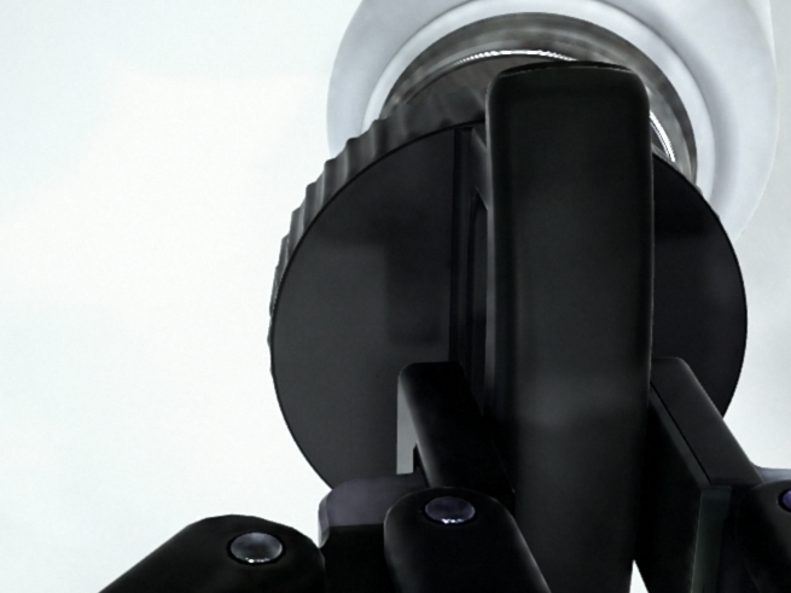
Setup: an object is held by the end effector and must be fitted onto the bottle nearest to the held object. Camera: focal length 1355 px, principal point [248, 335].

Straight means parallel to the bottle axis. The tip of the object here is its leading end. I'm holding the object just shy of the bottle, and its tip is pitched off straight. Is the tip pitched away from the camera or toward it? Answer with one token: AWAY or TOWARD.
AWAY
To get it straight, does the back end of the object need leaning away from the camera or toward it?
Away from the camera
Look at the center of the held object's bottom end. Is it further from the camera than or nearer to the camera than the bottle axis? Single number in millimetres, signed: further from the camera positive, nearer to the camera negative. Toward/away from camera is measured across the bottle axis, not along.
0
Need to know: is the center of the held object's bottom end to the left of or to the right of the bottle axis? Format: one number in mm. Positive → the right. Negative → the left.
0
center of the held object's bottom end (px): [486, 294]
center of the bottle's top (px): [518, 202]
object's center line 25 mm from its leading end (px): [509, 357]
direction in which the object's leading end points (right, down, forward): [0.03, -0.39, 0.92]
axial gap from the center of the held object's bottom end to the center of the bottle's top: 36 mm
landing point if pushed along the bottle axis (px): [516, 203]
